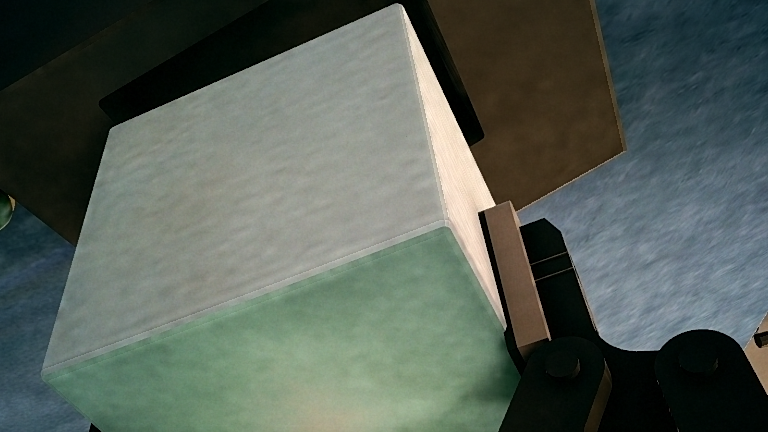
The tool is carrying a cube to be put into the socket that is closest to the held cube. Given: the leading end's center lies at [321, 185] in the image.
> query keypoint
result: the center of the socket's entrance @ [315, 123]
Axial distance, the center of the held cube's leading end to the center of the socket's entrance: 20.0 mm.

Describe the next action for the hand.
Swing the cube's rear end 14° to the right and 13° away from the viewer, pivoting on its leading end. Move the cube 4.9 mm to the right. Then slide it straight in.
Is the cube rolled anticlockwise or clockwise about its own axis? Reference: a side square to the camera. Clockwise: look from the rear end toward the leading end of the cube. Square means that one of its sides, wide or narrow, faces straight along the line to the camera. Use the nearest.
anticlockwise
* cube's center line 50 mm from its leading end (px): [325, 344]
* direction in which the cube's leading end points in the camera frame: [-0.07, -0.64, 0.77]
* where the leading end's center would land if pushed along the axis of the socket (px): [297, 132]
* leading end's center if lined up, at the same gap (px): [340, 176]
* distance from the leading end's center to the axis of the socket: 4.9 mm
